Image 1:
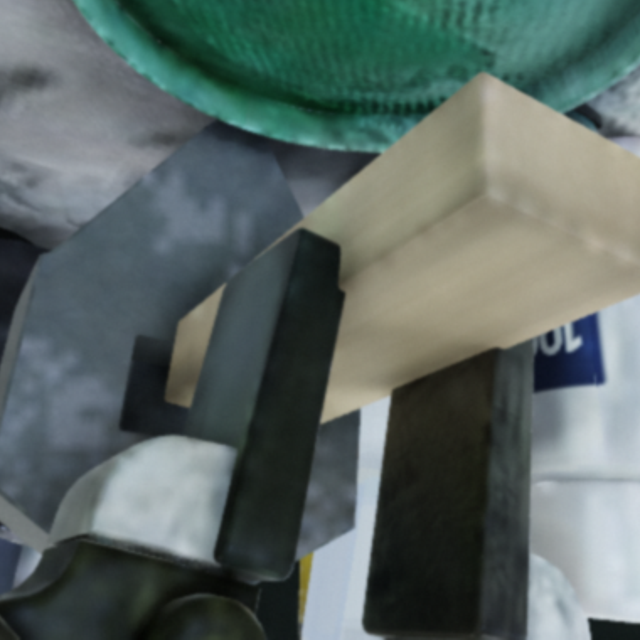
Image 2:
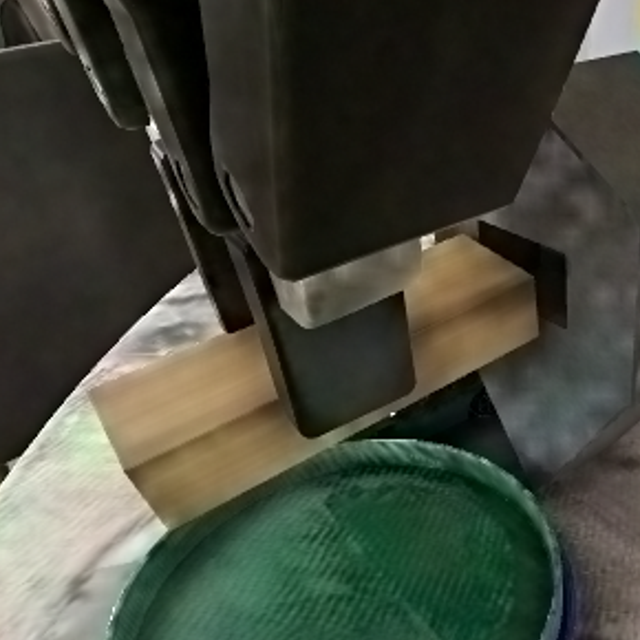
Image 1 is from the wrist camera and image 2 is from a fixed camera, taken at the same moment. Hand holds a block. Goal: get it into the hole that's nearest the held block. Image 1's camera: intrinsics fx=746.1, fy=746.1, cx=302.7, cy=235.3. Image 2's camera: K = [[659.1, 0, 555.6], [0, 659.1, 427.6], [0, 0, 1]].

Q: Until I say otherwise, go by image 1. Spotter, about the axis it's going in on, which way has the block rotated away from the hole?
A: Clockwise

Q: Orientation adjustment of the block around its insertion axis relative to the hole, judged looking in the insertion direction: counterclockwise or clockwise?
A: counterclockwise
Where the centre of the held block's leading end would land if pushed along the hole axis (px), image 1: [234, 380]
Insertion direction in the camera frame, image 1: [-0.44, 0.35, 0.83]
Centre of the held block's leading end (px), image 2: [501, 283]
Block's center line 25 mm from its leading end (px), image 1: [310, 335]
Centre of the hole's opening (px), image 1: [203, 394]
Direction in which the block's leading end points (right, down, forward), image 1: [-0.51, 0.41, 0.76]
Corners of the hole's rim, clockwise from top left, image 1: [135, 333], [278, 364], [269, 454], [118, 430]
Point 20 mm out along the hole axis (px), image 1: [247, 372]

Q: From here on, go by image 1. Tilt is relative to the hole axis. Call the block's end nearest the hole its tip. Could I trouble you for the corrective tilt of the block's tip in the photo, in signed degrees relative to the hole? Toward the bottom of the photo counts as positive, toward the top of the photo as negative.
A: -2°

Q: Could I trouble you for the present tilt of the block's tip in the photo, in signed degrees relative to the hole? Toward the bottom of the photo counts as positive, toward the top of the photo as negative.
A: +2°
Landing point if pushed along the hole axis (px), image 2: [506, 281]
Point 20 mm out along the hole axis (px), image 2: [442, 306]
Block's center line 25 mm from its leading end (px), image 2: [399, 331]
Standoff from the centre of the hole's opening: 1.4 mm
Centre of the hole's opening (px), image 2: [521, 273]

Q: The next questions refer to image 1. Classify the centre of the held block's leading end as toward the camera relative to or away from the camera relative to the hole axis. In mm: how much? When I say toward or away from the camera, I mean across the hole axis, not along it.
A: 6.3 mm away

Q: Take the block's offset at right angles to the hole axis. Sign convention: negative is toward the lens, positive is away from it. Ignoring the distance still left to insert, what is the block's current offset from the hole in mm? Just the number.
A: 6.3

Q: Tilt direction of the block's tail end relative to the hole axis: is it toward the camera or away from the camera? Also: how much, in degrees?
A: 6 degrees away

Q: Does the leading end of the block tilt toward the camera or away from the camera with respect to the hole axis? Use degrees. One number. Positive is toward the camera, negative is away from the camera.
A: 6

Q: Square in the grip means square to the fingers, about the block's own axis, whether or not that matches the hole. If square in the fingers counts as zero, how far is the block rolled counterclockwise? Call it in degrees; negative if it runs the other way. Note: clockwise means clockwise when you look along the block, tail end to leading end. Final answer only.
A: 5
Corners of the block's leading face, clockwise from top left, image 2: [462, 231], [535, 275], [540, 336], [472, 290]
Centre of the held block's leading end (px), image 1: [237, 378]
